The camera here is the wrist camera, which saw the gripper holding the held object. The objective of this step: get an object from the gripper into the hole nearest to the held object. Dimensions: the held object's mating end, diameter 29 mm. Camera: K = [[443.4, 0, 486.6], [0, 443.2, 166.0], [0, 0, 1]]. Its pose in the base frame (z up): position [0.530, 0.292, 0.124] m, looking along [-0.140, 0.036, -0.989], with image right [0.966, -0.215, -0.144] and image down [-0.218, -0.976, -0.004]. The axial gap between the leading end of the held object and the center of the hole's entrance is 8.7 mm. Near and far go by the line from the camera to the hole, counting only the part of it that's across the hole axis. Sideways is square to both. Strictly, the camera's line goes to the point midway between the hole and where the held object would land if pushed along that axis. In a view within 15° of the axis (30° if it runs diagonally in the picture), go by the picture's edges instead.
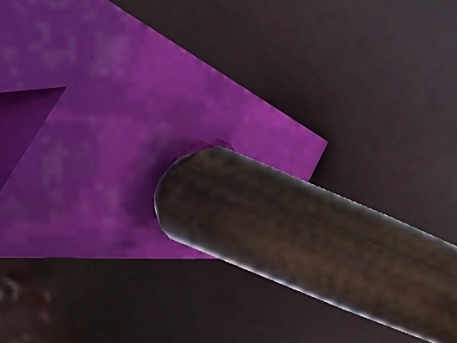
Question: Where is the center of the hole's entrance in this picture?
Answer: (199, 184)
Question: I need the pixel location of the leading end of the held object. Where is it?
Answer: (183, 184)
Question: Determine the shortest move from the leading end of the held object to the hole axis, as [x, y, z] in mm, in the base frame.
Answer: [-2.3, -3.4, -16.7]
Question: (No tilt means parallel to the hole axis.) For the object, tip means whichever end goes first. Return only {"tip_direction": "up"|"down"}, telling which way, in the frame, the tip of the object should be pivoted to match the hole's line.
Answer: {"tip_direction": "up"}
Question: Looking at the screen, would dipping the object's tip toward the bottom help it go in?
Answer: No
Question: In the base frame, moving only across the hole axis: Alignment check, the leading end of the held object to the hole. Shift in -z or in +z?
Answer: -z
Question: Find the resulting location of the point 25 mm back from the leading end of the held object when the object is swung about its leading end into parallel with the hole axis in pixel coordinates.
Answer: (257, 218)
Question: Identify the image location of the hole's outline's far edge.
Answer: (227, 197)
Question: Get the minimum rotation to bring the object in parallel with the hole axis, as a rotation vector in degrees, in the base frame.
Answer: [-3, -4, 0]
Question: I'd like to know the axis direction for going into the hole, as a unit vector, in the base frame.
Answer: [-0.82, 0.57, 0.00]
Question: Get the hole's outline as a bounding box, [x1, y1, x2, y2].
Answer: [152, 138, 237, 230]
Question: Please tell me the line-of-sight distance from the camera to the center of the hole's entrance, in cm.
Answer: 17.4 cm
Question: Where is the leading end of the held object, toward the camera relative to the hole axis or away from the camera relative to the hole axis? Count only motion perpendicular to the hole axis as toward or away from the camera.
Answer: toward
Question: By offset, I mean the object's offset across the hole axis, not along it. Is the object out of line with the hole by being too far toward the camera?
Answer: Yes
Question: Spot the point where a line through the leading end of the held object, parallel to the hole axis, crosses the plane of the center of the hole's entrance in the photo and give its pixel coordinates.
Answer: (159, 173)
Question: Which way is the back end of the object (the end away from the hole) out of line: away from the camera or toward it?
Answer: Away from the camera
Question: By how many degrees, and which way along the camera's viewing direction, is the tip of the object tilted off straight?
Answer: 5° toward the camera
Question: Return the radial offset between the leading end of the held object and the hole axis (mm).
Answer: 17.2 mm
